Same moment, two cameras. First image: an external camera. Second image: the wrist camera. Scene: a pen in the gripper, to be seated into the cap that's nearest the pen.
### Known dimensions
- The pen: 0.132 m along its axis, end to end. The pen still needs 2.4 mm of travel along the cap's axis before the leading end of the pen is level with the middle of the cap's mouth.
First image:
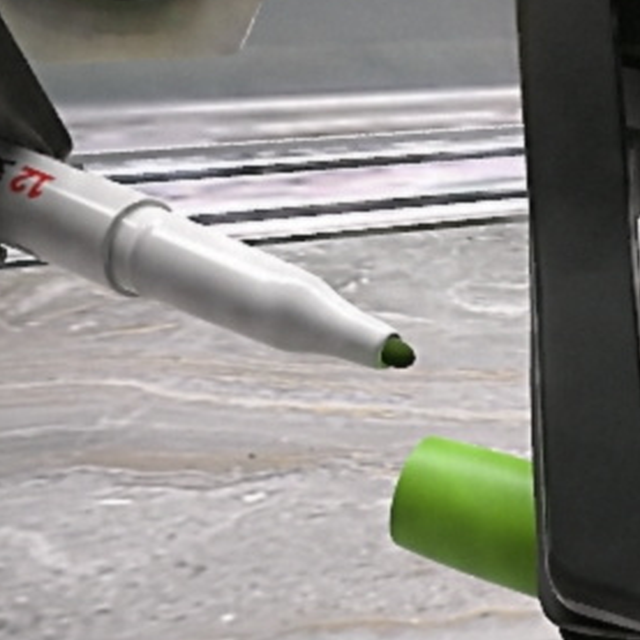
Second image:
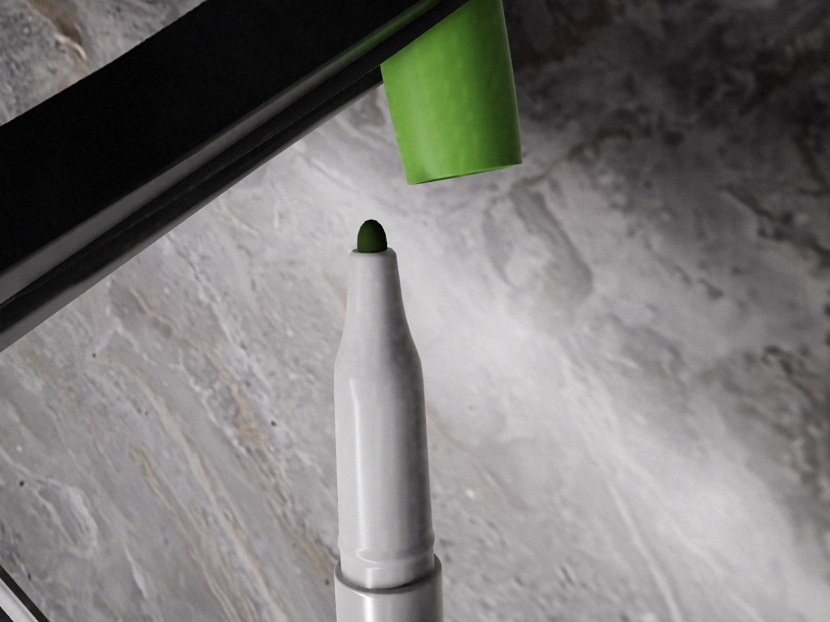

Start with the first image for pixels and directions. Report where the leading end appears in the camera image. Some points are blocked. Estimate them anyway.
(413, 360)
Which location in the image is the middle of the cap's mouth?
(416, 491)
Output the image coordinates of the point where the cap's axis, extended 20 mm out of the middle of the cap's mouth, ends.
(225, 428)
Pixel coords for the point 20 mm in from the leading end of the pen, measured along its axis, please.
(241, 289)
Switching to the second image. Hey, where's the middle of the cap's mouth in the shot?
(465, 174)
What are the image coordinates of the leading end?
(370, 219)
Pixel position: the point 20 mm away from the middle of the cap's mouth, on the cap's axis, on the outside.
(501, 382)
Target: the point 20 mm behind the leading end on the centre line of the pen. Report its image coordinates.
(381, 440)
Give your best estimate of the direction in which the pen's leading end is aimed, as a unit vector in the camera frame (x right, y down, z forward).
[-0.04, -0.97, -0.22]
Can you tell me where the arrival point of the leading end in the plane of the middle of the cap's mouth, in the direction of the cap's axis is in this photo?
(365, 191)
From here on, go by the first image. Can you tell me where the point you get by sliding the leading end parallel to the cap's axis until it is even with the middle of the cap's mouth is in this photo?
(438, 368)
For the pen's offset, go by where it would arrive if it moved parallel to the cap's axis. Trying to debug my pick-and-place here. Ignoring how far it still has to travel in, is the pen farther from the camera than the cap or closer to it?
Closer
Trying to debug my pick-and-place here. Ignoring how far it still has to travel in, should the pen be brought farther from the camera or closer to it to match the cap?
Farther
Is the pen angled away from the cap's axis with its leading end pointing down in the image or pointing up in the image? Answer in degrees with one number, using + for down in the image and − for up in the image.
5
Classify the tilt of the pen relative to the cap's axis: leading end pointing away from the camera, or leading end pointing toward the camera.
toward
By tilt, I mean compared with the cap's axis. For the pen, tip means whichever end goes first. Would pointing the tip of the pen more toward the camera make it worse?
Yes
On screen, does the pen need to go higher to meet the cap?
No
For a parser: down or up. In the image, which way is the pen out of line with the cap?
up
